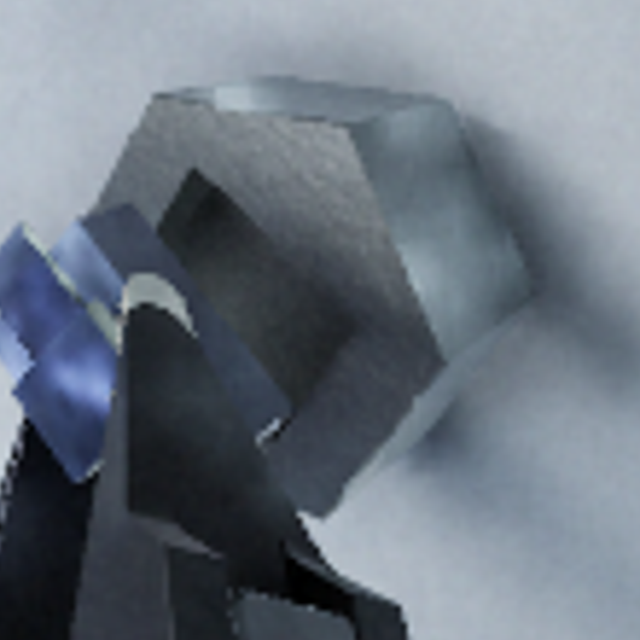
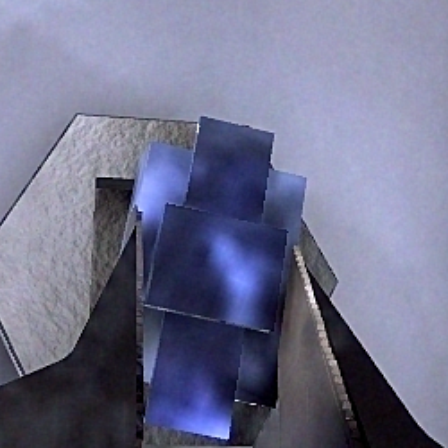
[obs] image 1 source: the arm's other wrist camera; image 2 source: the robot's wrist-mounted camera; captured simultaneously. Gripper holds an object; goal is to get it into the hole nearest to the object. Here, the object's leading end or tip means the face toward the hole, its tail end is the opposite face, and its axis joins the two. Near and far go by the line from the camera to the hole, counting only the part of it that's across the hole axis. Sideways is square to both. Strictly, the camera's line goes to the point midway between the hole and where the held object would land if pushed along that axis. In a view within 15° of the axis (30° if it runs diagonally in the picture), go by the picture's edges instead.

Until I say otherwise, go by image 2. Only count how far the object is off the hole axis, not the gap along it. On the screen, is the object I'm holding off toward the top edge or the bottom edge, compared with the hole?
bottom
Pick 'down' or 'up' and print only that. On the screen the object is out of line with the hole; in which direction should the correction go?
up
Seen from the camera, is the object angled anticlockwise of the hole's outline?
No
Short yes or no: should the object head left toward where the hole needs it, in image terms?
Yes
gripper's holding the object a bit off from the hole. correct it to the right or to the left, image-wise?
to the left
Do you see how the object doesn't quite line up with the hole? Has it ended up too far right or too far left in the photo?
It's ended up too far right.
